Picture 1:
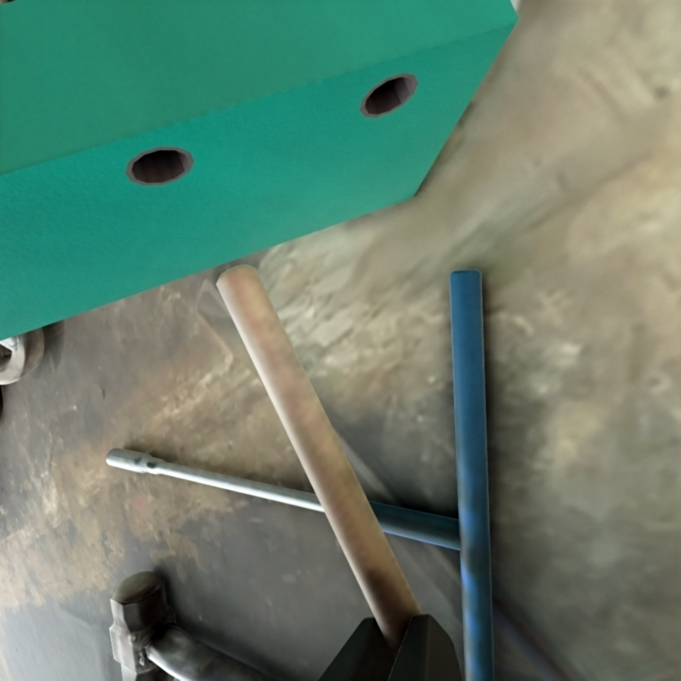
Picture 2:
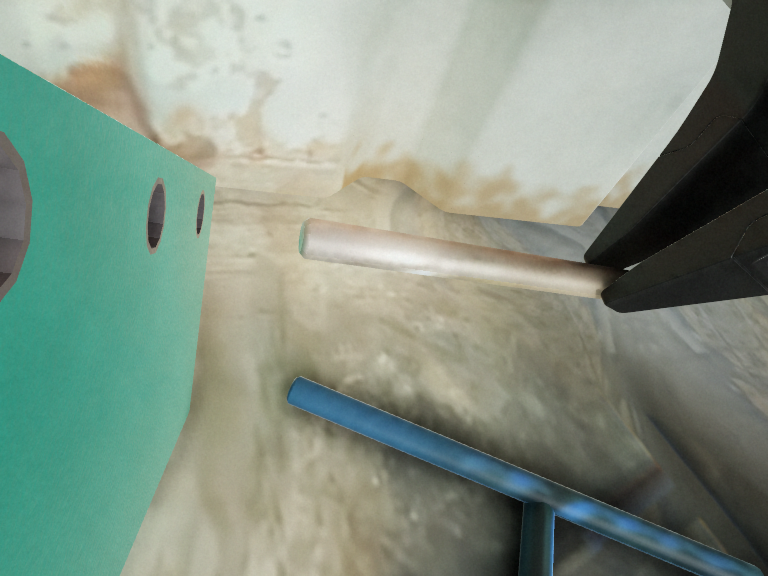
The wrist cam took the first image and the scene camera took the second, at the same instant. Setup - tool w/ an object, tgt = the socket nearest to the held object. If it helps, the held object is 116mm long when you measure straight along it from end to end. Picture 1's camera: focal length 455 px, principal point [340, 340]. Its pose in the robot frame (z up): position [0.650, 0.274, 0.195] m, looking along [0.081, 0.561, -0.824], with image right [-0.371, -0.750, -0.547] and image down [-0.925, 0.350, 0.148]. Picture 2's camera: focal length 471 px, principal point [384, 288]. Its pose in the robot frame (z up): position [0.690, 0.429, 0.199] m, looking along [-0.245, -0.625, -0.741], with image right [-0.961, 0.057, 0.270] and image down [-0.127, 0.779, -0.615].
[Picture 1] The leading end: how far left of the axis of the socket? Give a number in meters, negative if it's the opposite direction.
-0.0072
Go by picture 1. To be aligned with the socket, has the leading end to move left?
yes
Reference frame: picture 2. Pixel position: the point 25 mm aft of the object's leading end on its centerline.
[399, 251]
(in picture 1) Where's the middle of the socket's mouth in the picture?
[160, 167]
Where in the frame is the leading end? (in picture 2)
[301, 237]
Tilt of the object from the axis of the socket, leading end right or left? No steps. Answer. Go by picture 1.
left
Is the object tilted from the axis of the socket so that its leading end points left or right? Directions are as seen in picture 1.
left
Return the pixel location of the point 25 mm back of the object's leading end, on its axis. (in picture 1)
[279, 366]
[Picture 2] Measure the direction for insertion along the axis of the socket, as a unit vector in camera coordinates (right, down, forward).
[-0.96, -0.13, -0.24]
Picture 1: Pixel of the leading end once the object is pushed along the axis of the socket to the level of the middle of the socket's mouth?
[189, 158]
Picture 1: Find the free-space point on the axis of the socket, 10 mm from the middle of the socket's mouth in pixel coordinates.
[174, 204]
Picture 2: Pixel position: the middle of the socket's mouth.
[156, 216]
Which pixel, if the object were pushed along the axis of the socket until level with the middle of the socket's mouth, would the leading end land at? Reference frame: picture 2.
[164, 216]
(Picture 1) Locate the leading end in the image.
[233, 272]
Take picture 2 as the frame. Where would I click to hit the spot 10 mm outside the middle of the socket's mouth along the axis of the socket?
[207, 224]
